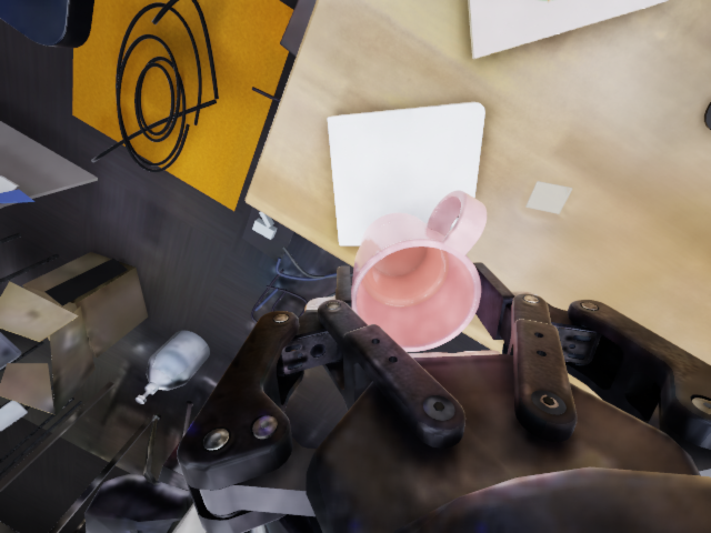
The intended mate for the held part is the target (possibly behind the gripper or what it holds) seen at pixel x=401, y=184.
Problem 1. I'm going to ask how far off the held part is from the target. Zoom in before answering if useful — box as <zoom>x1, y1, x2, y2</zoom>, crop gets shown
<zoom>240, 30, 630, 420</zoom>
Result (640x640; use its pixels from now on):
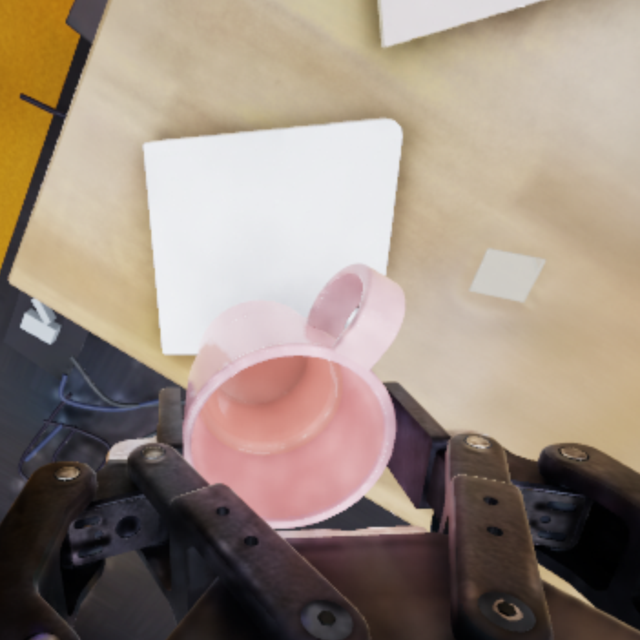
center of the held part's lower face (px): (256, 356)
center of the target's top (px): (264, 254)
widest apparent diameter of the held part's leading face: 119 px
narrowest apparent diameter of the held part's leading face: 107 px
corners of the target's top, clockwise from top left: (137, 138), (404, 117), (380, 359), (162, 354)
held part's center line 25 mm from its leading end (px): (266, 383)
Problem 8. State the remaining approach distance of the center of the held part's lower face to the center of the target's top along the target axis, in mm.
Can't tell exactly at this size: probably 23 to 47 mm. A closer look would settle it.
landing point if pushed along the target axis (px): (262, 330)
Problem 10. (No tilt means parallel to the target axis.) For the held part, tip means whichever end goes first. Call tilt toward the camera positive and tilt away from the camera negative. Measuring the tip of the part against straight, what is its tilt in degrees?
-6°
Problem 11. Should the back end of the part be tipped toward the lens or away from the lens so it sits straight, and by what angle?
Away from the lens, 6°
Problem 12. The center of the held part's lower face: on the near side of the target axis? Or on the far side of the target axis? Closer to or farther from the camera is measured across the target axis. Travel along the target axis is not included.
far side
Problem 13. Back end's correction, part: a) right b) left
b
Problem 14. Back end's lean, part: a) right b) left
a
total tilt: 15°
